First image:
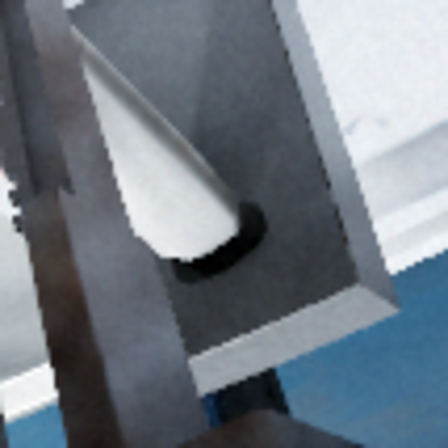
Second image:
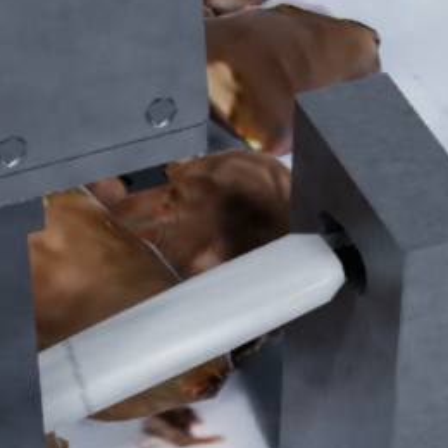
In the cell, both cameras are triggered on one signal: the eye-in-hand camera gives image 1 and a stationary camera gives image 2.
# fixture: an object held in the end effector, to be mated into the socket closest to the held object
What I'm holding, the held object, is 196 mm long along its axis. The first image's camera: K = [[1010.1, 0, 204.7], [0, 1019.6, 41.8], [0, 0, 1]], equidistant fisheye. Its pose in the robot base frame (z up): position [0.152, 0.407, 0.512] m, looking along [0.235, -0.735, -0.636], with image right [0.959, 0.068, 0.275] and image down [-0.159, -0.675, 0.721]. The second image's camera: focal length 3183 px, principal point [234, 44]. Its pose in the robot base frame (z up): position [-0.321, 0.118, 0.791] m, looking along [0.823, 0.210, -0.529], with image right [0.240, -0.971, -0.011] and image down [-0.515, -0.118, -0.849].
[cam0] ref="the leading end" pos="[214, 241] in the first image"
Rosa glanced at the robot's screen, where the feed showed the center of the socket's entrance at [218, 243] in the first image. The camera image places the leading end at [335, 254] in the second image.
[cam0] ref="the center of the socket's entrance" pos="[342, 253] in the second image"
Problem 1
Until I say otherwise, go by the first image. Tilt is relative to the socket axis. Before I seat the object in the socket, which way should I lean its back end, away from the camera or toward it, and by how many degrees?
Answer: Toward the camera, by 11 degrees.

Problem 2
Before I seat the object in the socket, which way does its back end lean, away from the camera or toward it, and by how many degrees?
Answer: Away from the camera, by 11 degrees.

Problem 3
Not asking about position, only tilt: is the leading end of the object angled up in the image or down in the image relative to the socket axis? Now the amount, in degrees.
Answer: down, 11°

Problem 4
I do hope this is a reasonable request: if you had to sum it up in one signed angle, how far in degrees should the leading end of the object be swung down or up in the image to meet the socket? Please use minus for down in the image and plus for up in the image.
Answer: +11°
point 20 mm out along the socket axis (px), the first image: [164, 212]
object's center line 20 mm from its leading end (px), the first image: [158, 187]
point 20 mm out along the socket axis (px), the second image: [252, 276]
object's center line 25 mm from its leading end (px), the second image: [225, 306]
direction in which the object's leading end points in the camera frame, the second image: [0.90, -0.41, 0.14]
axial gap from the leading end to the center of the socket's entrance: 1.6 mm
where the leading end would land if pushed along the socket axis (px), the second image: [342, 252]
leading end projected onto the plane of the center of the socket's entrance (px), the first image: [218, 243]

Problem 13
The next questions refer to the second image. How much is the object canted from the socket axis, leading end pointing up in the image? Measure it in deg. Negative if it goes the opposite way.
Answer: 11
